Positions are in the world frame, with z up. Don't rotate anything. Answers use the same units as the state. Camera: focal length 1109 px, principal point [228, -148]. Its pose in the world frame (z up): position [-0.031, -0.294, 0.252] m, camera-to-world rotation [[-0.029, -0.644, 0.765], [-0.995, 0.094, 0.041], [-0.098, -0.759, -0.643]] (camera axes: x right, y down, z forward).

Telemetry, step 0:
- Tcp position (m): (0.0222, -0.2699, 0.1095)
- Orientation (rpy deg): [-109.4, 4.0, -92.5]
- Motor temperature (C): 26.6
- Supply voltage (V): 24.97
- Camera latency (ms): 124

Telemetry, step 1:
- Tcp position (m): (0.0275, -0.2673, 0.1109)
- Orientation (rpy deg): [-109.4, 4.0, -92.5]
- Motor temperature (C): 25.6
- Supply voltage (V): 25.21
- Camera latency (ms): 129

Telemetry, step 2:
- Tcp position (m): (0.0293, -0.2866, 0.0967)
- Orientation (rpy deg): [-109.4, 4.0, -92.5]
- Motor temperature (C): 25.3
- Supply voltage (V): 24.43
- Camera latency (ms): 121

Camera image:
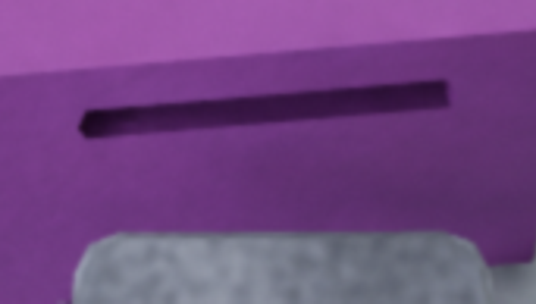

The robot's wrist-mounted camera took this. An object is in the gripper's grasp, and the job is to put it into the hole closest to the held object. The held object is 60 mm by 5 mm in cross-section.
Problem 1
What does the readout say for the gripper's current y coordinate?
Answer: -0.2866
